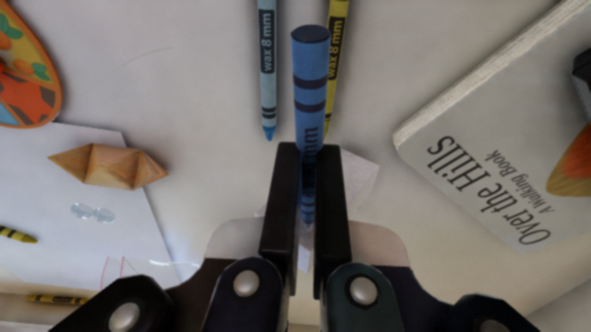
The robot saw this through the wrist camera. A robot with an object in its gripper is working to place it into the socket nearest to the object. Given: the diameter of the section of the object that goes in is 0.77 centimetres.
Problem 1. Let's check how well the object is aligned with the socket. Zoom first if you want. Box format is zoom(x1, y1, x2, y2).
zoom(270, 170, 370, 270)
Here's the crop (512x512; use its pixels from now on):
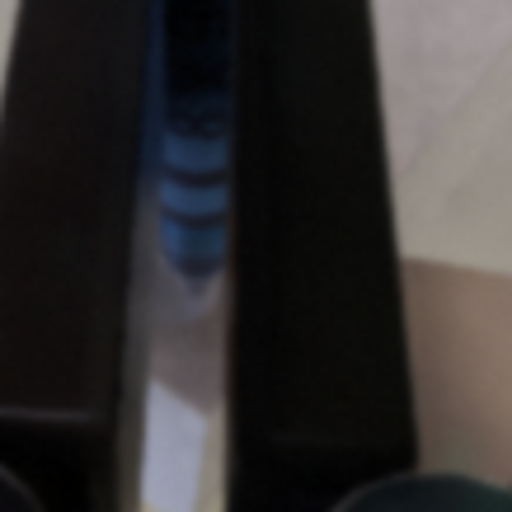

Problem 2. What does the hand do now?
Tilt the object's tail end 3° right and 11° farther from the camera, pivoting on its leading end. Shift the object 2 mm left. Then guide it straight in.
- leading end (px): (196, 285)
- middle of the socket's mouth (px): (171, 281)
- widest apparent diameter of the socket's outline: 101 px
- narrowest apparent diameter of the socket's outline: 83 px
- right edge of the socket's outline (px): (221, 287)
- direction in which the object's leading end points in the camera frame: [0.03, 0.62, 0.78]

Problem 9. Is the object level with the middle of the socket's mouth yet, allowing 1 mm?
yes
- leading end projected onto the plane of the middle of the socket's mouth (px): (196, 287)
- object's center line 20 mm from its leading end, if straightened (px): (215, 136)
